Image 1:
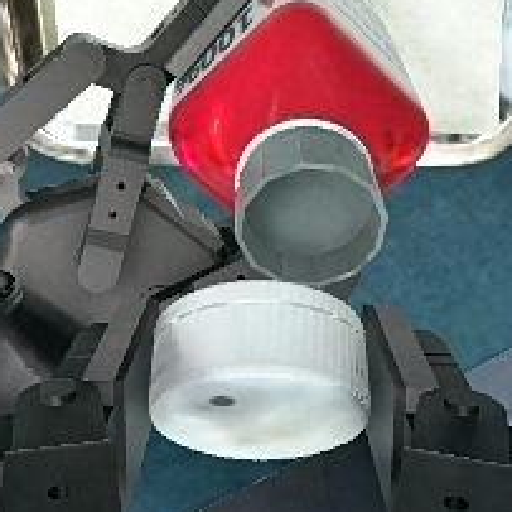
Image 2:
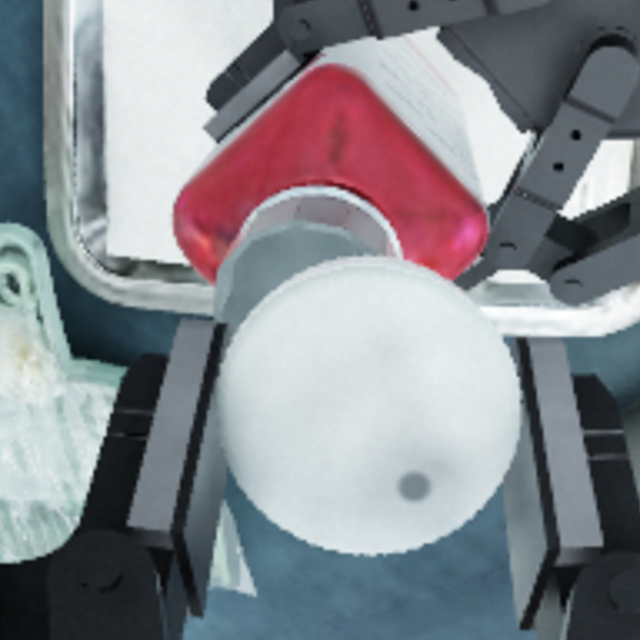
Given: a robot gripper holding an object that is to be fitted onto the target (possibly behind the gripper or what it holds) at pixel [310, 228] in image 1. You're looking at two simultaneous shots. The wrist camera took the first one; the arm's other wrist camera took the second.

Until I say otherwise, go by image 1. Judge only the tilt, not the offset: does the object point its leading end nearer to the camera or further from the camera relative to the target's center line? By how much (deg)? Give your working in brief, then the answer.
If it were straight, the object would be seen about 43° from end-on
It's seen about 62° from end-on
Its tail end leans 62 - 43 = 19° further from the camera, so its leading end points nearer to the camera
So: Nearer, 19°
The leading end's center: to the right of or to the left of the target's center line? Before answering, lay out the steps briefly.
Leading end at (258, 334), target at (310, 228)
Gap along the axis ≈ 32.4 mm
Pushed straight on, it lands at (256, 237)
Its miss has a component of 54.1 px to the left
Scale that way ≈ 4.33 px/mm
Offset = 54.1 / 4.33 = 12.5 mm
So: Left
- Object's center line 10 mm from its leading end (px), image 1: (259, 382)
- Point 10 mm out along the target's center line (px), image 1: (313, 254)
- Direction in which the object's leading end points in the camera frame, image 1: [0.02, -0.76, 0.65]
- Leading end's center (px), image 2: (369, 390)
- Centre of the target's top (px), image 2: (307, 311)
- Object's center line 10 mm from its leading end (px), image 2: (368, 404)
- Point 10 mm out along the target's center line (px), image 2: (301, 334)
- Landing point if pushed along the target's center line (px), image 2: (375, 303)
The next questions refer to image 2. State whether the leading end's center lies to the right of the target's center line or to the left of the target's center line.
Right
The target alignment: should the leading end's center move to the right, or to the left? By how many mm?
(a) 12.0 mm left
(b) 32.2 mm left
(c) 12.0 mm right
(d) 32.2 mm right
a
